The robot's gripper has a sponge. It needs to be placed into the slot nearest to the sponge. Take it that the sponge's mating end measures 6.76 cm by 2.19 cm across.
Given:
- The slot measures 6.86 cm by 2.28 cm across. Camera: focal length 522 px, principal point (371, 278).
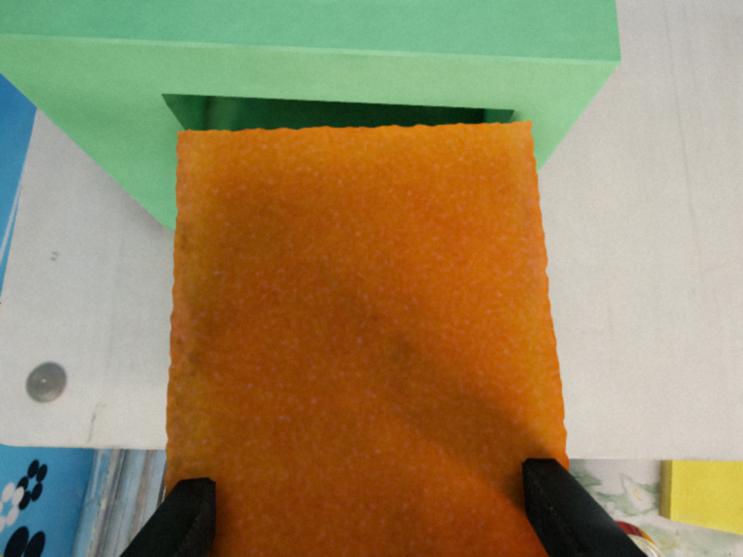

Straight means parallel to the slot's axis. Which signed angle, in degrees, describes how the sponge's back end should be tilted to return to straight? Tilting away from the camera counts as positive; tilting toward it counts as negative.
-4.7°

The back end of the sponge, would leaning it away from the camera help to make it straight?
No

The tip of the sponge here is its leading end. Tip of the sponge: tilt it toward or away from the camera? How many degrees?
Away, 4.7°

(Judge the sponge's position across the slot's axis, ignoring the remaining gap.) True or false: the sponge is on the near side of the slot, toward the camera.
True

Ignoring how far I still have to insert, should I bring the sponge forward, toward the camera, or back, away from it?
I should bring it back.

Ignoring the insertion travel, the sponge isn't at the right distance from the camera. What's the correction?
Move it farther from the camera.

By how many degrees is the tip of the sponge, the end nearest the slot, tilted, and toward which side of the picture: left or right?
4.7° to the left

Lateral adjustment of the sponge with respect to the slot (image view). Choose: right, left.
Left

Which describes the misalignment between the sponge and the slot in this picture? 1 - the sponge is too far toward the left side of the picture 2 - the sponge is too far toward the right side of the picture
2
